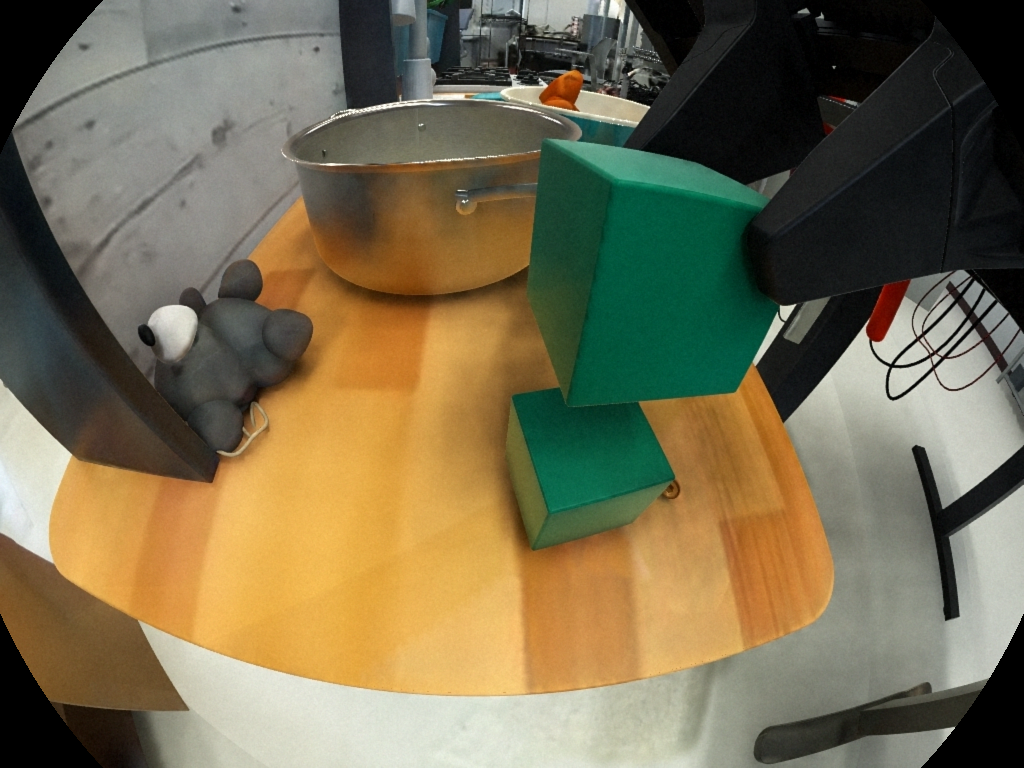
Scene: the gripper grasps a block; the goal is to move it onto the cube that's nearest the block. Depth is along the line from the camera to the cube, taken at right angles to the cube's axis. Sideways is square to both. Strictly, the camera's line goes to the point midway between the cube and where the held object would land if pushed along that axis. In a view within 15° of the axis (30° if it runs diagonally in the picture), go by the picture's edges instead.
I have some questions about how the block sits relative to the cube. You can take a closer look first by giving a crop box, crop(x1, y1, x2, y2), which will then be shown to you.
crop(320, 130, 850, 660)
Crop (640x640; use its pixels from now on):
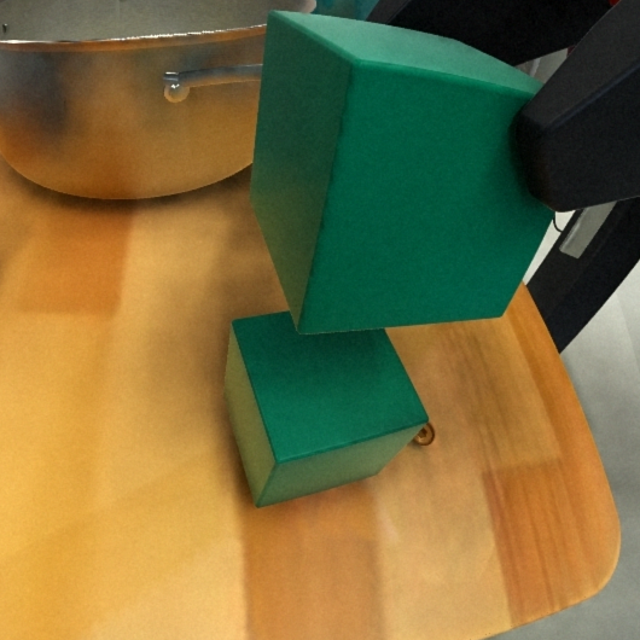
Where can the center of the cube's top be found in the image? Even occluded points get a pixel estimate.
(330, 368)
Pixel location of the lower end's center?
(369, 253)
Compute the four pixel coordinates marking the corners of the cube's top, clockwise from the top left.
(230, 317), (369, 295), (432, 420), (275, 463)
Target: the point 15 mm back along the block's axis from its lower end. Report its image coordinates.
(397, 155)
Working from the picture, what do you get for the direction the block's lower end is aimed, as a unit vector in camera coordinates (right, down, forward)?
[-0.07, 0.73, 0.68]
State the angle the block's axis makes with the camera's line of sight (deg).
57
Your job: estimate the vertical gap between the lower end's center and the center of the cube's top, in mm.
26.3
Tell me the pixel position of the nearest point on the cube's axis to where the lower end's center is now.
(375, 265)
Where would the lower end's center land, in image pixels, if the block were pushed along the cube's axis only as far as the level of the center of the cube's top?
(327, 358)
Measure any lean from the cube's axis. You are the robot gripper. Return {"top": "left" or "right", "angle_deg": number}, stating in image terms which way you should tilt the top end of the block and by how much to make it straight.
{"top": "right", "angle_deg": 4}
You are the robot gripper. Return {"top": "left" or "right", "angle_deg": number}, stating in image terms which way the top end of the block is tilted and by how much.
{"top": "left", "angle_deg": 4}
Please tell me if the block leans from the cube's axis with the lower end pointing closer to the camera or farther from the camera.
Closer
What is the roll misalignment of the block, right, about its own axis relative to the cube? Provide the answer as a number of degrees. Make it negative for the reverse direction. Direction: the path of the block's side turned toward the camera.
-6
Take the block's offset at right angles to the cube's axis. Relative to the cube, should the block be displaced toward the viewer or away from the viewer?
Toward the viewer
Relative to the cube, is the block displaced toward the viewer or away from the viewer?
Away from the viewer
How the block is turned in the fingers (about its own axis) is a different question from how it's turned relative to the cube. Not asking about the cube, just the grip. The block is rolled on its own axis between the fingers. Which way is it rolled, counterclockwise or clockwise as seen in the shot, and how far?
Clockwise, 7°
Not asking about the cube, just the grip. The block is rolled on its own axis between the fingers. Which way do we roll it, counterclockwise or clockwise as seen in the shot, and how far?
Counterclockwise, 7°
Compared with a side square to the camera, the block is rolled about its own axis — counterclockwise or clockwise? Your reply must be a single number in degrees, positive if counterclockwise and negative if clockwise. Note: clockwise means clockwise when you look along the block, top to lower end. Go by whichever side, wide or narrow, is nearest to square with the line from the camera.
32
